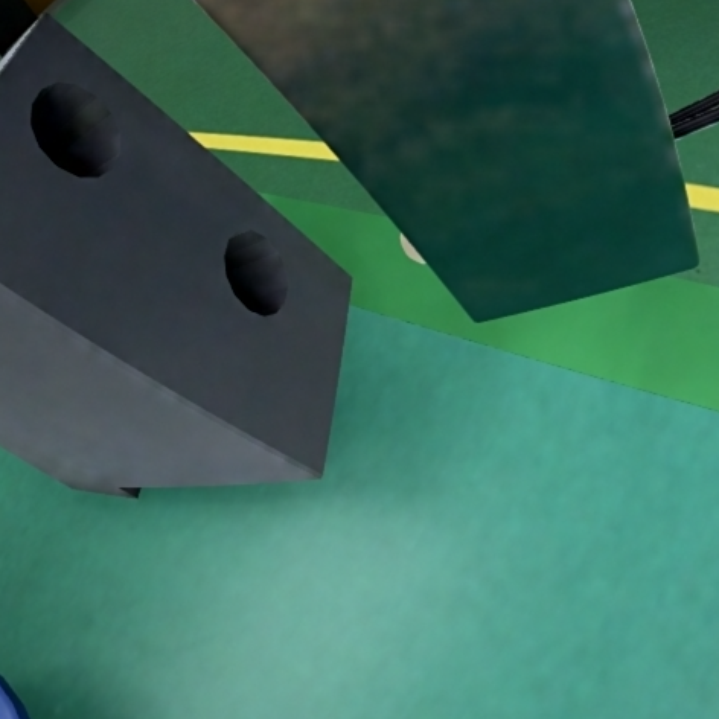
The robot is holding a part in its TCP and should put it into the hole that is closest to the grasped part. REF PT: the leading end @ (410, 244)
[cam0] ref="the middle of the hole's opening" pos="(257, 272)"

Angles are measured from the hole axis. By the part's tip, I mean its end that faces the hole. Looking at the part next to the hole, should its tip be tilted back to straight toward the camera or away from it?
Its tip should be tilted back toward the camera.
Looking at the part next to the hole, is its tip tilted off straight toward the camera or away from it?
Its tip is tilted off away from the camera.
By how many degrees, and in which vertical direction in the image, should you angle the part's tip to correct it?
3° up
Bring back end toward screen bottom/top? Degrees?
Toward screen bottom, 3°
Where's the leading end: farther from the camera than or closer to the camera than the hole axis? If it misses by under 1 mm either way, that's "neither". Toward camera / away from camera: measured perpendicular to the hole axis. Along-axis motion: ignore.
Farther
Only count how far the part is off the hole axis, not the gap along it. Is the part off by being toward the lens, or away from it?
Away from the lens, 3 mm.
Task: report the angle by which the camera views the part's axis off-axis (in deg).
61
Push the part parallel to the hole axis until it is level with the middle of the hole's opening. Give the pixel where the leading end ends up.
(279, 289)
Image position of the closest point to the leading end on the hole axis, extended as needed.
(389, 222)
